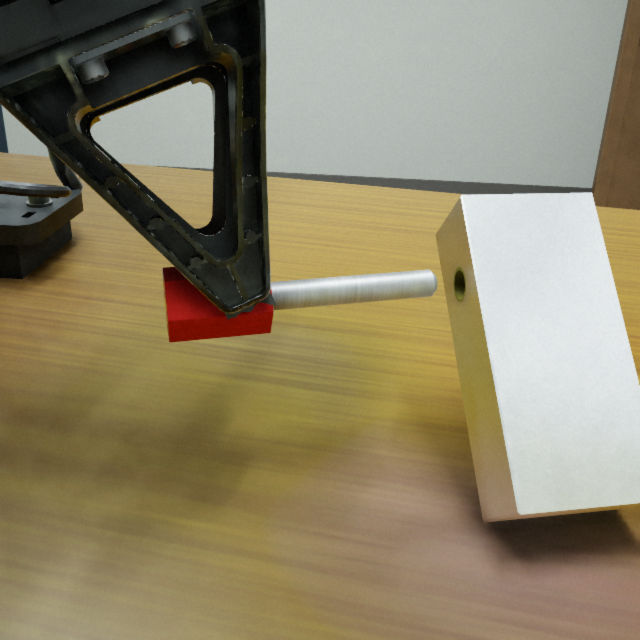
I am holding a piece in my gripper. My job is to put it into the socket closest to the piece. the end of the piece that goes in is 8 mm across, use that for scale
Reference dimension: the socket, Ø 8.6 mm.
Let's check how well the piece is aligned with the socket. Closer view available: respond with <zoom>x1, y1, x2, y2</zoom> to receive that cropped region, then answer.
<zoom>360, 180, 530, 350</zoom>
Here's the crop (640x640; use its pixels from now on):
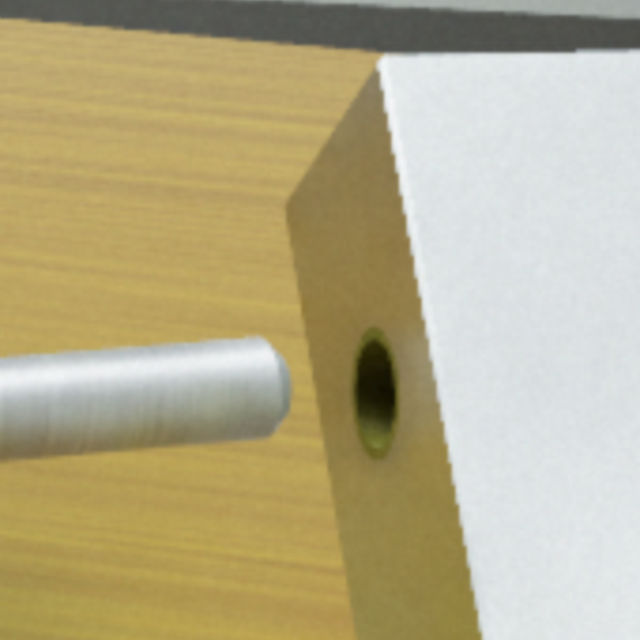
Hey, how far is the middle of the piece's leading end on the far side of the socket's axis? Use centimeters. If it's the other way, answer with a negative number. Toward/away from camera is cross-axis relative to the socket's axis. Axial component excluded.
0.0
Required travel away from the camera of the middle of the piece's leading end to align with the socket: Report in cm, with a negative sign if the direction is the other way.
0.0
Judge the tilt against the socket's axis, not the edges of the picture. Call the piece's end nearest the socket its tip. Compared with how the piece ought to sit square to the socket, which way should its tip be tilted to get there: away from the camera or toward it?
Toward it
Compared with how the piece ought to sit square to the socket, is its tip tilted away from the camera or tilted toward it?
Away from the camera
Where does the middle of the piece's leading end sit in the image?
[279, 386]
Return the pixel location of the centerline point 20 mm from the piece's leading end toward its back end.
[35, 407]
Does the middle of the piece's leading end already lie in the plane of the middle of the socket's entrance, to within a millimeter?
no
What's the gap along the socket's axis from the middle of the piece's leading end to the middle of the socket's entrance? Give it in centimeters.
0.8 cm
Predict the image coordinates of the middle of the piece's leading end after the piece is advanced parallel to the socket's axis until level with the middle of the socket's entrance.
[374, 383]
